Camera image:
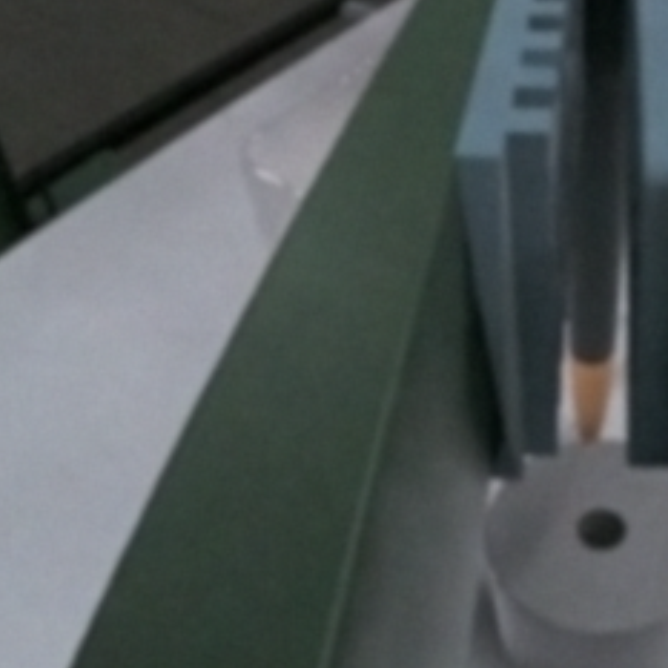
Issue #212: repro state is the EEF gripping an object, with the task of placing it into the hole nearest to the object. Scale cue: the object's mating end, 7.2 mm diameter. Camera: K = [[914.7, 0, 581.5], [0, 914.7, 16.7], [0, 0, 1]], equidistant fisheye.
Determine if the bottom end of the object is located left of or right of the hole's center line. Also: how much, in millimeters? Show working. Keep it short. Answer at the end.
Leading end at (589, 446), hole at (601, 529)
Gap along the axis ≈ 19.2 mm
Pushed straight in, it lands at (588, 497)
Its miss has a component of 13.4 px left
Scale that way ≈ 4.98 px/mm
Offset = 13.4 / 4.98 = 2.7 mm
Answer: Left, 2.7 mm
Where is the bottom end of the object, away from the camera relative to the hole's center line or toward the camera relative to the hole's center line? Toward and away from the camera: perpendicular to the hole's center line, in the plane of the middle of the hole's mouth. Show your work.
Leading end at (589, 446), hole at (601, 529)
Gap along the axis ≈ 19.2 mm
Pushed straight in, it lands at (588, 497)
Its miss has a component of 32.1 px away from the camera
Scale that way ≈ 4.11 px/mm
Offset = 32.1 / 4.11 = 7.8 mm
Answer: Away
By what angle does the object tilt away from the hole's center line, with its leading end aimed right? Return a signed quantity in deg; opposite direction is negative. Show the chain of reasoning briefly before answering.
Leading end at (589, 446)
50 mm back along its center line: (593, 319)
If it were straight, that would be at (590, 262)
The difference has a component of 4.0 px right
At about 6.79 px/mm, that's 4.0 / 6.79 = 0.6 mm
Its top leans asin(0.6 / 50) = 1° that way, so its leading end points left
Answer: -1
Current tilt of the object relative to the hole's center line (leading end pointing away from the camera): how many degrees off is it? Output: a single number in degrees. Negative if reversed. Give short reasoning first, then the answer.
Leading end at (589, 446)
50 mm back along its center line: (593, 319)
If it were straight, that would be at (590, 262)
The difference has a component of 51.3 px toward the camera
At about 4.83 px/mm, that's 51.3 / 4.83 = 10.6 mm
Its top leans asin(10.6 / 50) = 12° that way, so its leading end points away from the camera
Answer: 12
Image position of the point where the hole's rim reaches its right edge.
(627, 529)
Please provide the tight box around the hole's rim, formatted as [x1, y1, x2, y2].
[576, 508, 627, 550]
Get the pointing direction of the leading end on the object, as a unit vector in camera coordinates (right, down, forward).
[0.00, 0.75, 0.66]
